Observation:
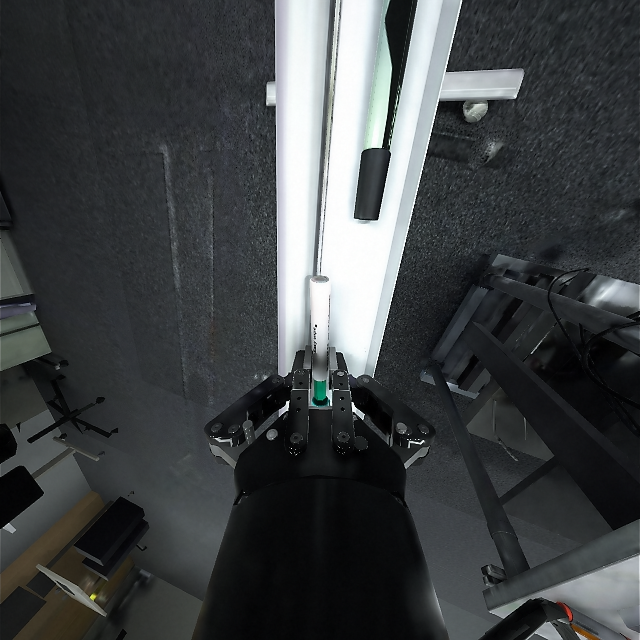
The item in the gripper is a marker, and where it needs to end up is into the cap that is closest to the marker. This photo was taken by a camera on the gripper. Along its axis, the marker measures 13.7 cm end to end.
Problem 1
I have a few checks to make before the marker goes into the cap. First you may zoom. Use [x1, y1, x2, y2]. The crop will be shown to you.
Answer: [280, 340, 380, 440]
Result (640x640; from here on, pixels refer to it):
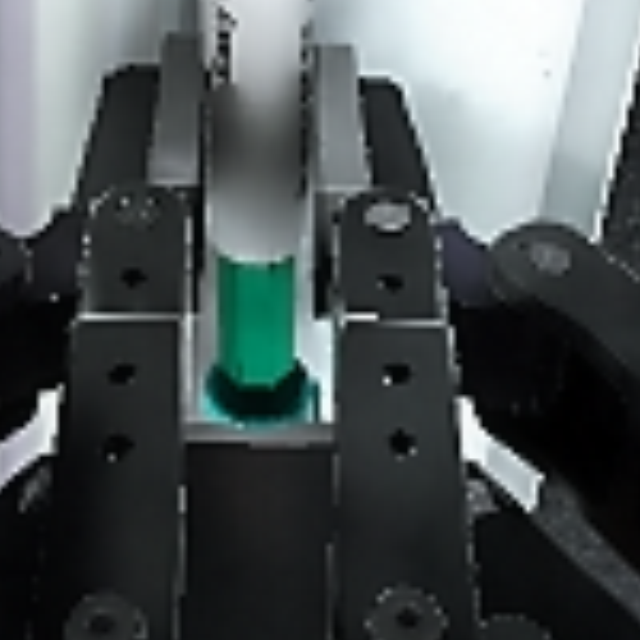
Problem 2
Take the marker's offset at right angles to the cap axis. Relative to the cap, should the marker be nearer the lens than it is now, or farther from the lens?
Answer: Nearer
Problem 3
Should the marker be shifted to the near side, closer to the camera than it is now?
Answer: Yes
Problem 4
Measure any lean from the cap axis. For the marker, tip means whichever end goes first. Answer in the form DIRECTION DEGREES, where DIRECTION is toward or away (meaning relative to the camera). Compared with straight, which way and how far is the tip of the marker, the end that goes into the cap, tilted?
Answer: away 9
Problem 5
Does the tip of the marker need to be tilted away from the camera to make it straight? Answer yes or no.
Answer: no
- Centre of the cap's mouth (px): (257, 384)
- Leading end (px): (257, 353)
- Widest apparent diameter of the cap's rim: 89 px
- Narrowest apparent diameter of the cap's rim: 67 px
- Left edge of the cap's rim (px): (213, 384)
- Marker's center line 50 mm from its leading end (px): (257, 144)
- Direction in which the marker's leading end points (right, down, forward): [0.00, 0.84, 0.54]
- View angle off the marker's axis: 37°
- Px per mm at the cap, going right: 5.8
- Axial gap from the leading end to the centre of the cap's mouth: 0.0030 m
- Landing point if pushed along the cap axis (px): (256, 366)
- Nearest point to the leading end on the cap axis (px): (258, 371)
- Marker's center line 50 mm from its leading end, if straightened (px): (258, 112)
